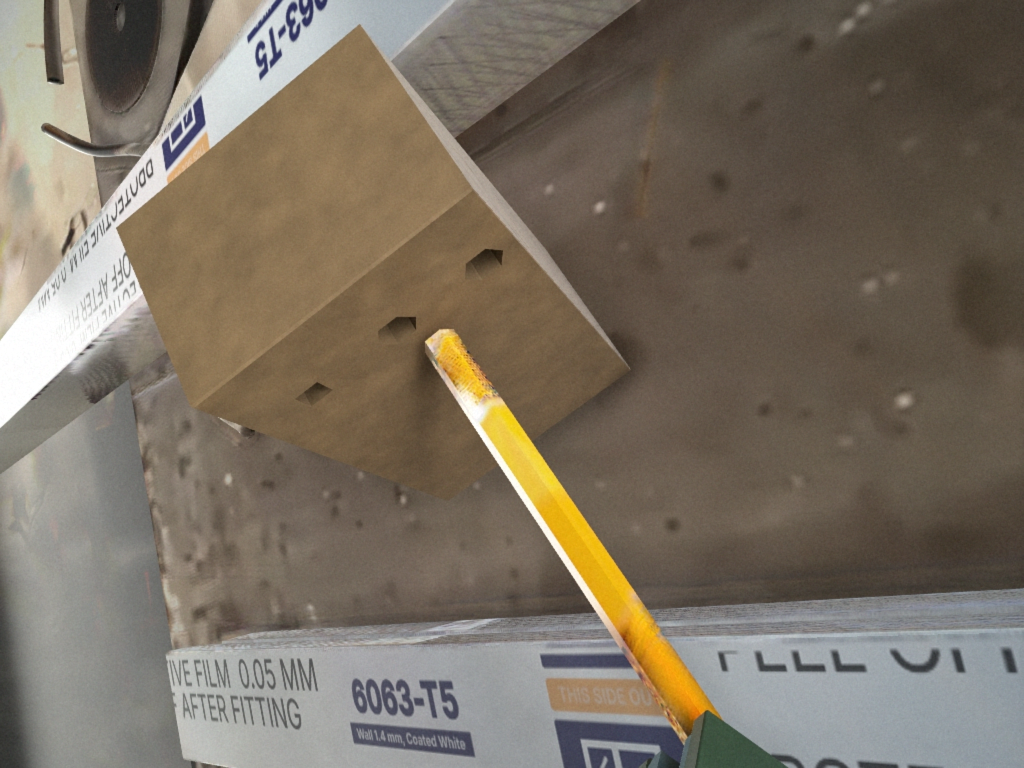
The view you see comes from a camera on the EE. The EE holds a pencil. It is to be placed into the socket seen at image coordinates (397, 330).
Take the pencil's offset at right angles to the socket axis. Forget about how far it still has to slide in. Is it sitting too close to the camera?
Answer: No
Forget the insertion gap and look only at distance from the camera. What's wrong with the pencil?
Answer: Too far from the camera.
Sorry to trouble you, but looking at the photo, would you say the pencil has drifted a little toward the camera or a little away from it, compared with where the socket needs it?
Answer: away
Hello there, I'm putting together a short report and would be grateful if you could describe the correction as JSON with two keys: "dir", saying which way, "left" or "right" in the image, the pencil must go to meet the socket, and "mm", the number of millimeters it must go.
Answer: {"dir": "left", "mm": 6.7}
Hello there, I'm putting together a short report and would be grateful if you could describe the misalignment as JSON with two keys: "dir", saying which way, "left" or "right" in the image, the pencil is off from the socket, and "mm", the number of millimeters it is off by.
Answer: {"dir": "right", "mm": 6.7}
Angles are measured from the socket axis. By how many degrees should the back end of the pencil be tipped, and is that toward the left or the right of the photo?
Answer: 3°, toward the left.
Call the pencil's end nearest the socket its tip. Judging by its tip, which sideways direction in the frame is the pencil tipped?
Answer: Left
